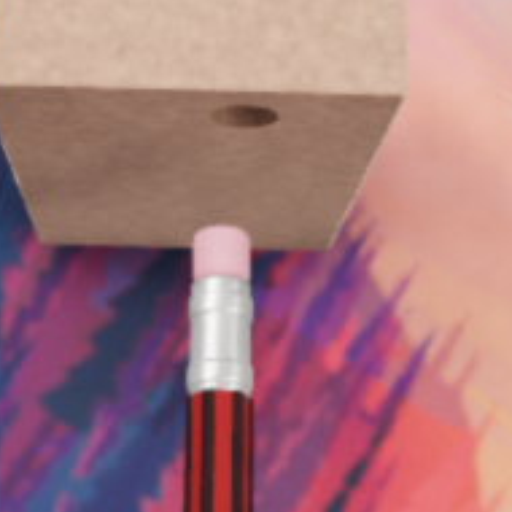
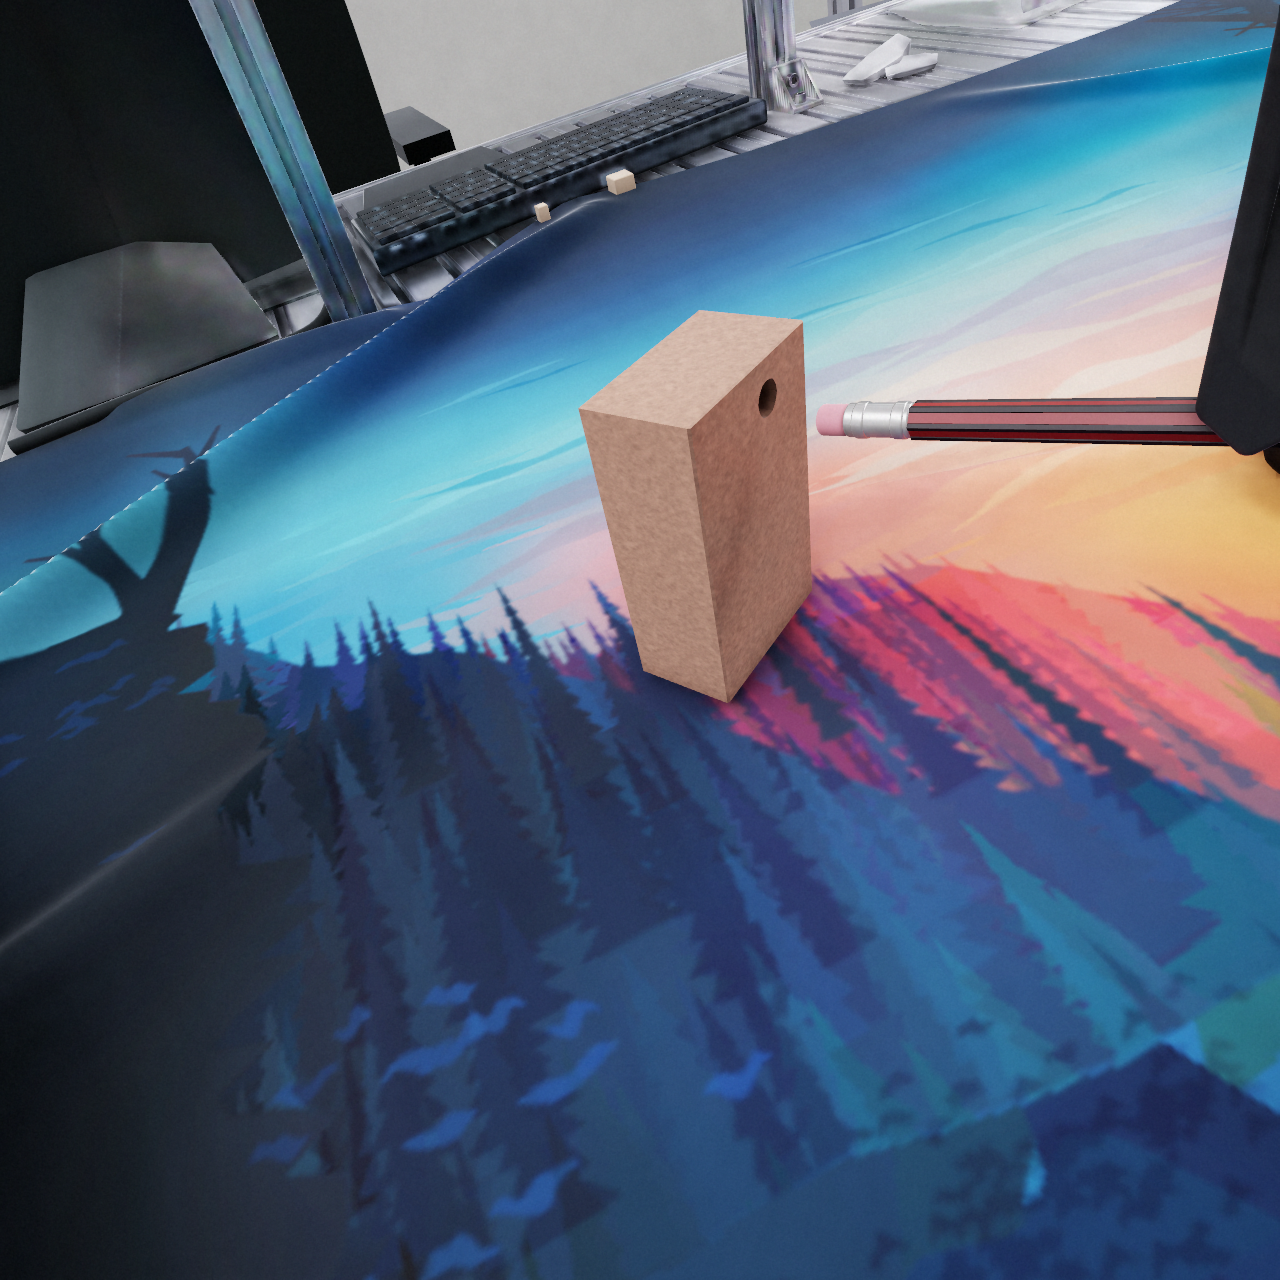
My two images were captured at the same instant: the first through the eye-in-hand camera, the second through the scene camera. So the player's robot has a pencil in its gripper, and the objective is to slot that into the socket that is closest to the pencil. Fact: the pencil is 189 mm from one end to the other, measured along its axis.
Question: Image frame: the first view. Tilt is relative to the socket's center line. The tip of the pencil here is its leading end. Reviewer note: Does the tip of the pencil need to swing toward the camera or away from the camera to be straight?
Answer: The tip needs to swing 9° toward the camera.
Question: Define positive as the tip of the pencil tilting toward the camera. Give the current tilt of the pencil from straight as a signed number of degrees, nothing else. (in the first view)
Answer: -9
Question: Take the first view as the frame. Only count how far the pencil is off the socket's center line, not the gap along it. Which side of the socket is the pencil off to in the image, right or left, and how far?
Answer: Left, 2.6 mm
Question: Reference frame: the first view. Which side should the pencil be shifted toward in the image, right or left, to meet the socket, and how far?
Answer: Right, 2.6 mm
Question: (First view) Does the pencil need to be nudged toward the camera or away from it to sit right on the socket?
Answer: Toward it
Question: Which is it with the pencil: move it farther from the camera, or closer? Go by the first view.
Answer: Move it closer to the camera, 1.7 mm.
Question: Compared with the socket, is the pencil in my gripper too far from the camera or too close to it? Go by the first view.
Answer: It's too far from the camera.
